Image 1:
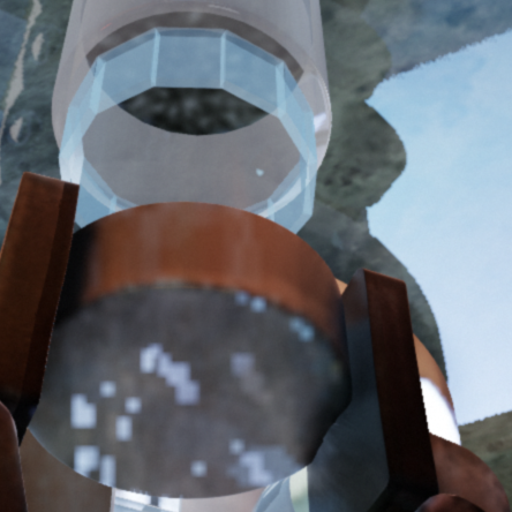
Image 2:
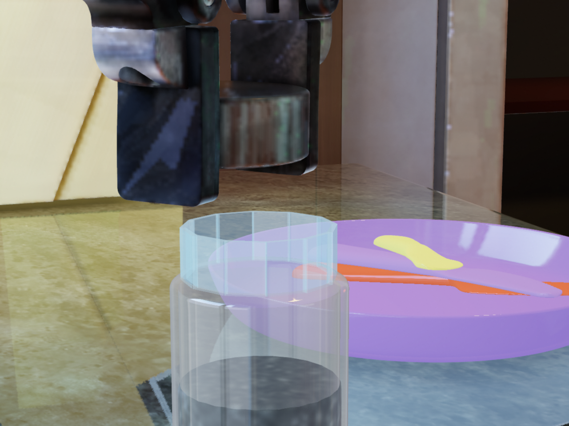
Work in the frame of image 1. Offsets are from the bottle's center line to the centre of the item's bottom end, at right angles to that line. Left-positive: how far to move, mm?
0.8 mm
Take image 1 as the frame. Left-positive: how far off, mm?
-0.8 mm
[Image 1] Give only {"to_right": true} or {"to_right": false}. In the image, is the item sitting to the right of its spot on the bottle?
{"to_right": true}
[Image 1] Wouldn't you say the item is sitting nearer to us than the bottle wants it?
No
